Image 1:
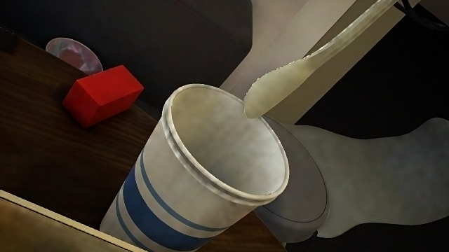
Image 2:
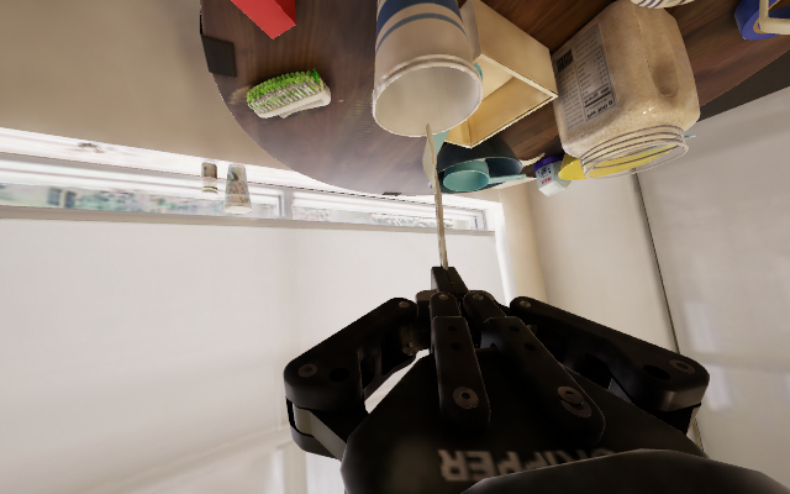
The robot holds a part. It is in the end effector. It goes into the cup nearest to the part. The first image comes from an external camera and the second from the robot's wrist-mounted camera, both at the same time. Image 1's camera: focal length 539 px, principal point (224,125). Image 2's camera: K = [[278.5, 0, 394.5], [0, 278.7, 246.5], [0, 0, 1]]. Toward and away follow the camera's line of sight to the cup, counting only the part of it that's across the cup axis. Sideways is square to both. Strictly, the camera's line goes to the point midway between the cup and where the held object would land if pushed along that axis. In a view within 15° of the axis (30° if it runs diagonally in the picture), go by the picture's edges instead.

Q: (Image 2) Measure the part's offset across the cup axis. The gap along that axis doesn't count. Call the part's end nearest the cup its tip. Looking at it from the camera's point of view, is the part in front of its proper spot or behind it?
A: behind
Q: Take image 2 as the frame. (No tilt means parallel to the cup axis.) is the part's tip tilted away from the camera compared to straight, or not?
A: yes
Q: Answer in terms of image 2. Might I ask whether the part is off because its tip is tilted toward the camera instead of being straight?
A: No
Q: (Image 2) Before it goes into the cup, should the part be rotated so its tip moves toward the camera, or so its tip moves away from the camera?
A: It should be rotated so its tip moves toward the camera.
